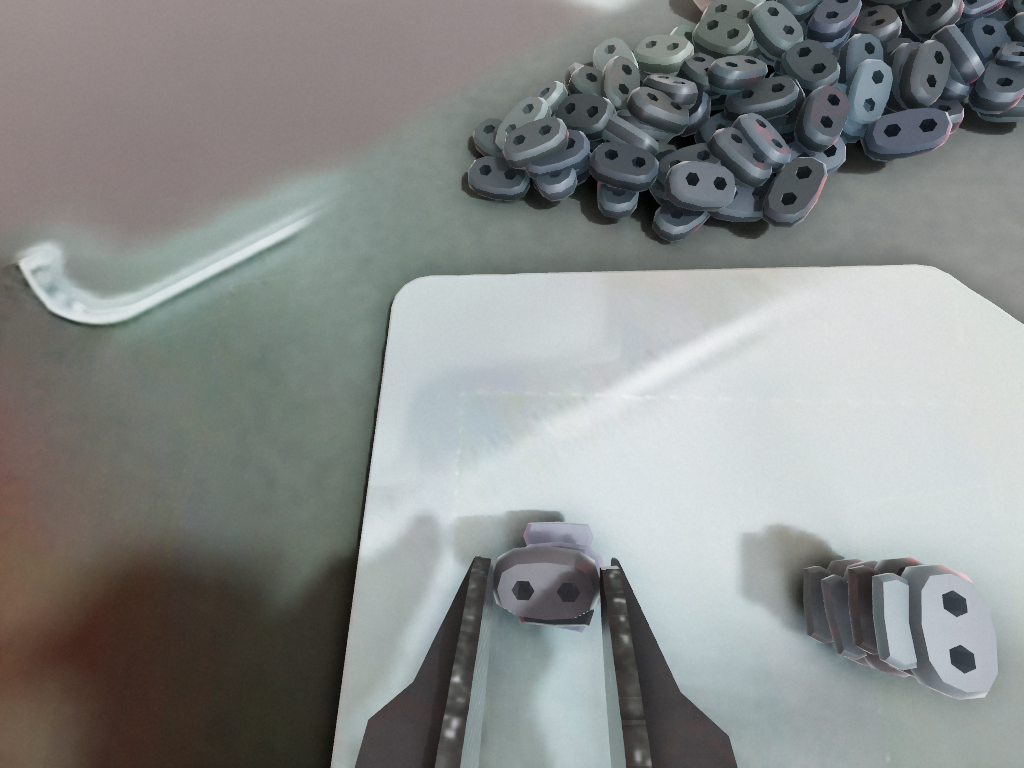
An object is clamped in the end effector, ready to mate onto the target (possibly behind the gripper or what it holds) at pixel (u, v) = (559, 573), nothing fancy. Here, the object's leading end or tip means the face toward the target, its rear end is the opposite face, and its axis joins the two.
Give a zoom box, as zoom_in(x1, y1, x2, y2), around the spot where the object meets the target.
zoom_in(460, 500, 650, 690)
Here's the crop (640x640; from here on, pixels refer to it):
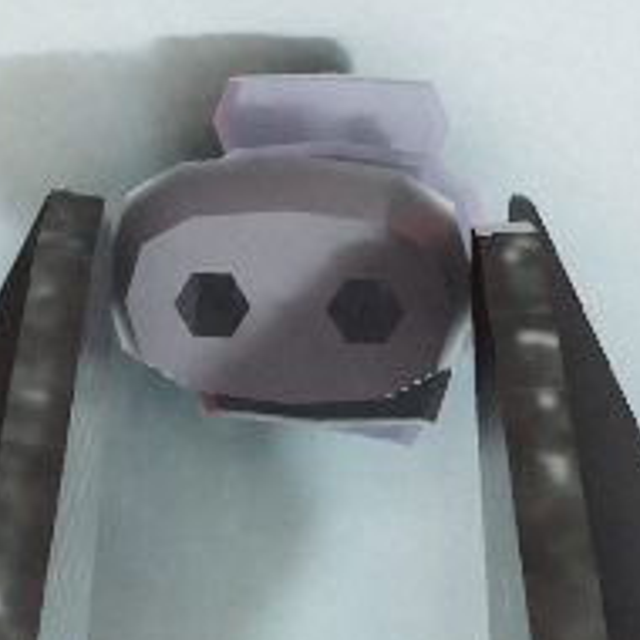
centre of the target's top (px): x=334, y=249
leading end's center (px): x=289, y=246
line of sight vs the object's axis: 28°
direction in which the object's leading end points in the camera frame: [0.08, -0.11, 0.99]
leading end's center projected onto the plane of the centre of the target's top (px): x=289, y=243
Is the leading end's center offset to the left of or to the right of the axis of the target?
left
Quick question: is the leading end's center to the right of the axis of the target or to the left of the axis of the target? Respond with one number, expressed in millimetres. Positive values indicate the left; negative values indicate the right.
+3
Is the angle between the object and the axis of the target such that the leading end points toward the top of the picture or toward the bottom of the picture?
up
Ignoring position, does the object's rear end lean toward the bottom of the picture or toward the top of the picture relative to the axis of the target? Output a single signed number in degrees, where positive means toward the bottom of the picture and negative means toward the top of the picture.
+27
